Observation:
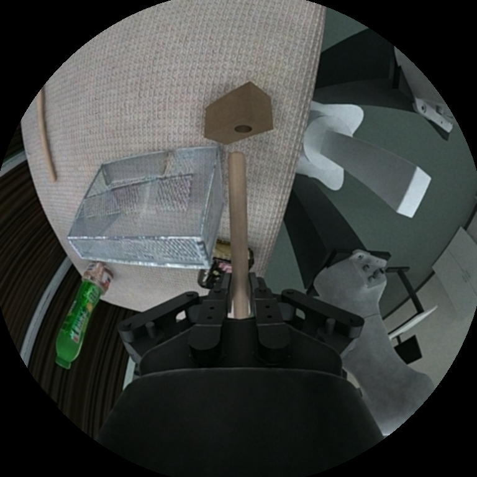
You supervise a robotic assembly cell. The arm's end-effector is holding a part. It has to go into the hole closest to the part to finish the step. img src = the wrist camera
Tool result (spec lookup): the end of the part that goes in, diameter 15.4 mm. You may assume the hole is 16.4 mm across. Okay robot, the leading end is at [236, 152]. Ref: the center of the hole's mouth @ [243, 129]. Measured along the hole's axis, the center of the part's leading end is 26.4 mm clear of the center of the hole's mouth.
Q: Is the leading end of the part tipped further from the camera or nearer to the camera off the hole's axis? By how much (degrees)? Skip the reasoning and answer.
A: 0 deg

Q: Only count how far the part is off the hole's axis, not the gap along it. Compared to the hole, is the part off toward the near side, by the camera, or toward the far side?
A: Toward the near side, 4.6 mm.

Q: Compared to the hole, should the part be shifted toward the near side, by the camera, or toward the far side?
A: Toward the far side, 4.6 mm.

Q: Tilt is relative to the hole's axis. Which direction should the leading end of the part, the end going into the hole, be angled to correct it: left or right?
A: right

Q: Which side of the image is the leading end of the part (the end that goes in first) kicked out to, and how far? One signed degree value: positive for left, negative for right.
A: 2°

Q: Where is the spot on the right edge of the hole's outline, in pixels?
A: [252, 129]

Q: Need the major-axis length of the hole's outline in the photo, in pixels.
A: 18

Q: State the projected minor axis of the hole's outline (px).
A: 8

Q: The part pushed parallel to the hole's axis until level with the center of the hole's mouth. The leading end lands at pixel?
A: [236, 126]

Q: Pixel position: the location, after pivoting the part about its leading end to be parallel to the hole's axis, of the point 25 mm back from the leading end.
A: [236, 179]
